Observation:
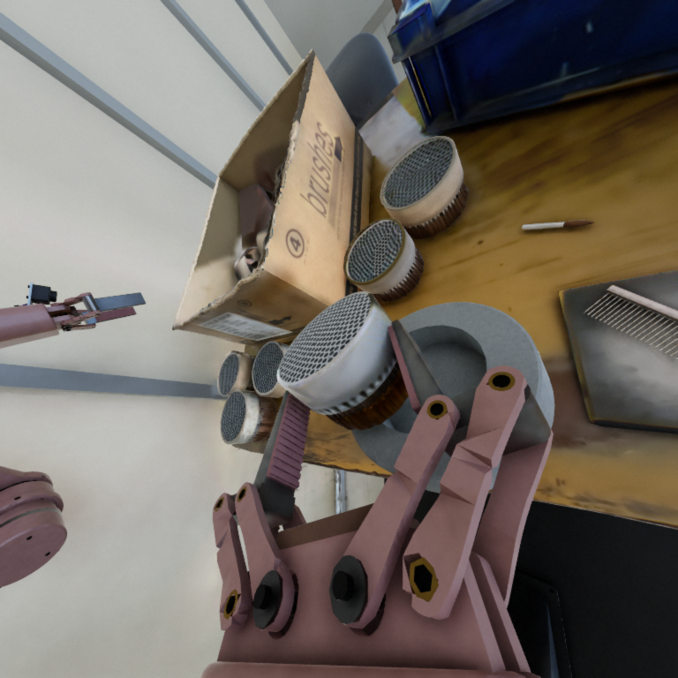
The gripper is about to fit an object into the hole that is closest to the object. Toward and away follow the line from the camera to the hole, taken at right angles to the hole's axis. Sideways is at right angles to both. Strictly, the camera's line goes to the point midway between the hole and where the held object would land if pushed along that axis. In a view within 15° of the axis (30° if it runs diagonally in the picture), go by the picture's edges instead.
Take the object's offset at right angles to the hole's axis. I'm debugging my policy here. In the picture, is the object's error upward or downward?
Downward

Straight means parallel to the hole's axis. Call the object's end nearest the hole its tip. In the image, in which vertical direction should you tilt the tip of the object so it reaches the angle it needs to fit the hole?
Up

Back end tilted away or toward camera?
away

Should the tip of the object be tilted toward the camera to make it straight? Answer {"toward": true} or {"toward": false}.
{"toward": false}

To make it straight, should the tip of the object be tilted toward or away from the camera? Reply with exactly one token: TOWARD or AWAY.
AWAY

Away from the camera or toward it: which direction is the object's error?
Away from the camera.

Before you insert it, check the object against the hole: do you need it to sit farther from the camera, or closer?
Closer
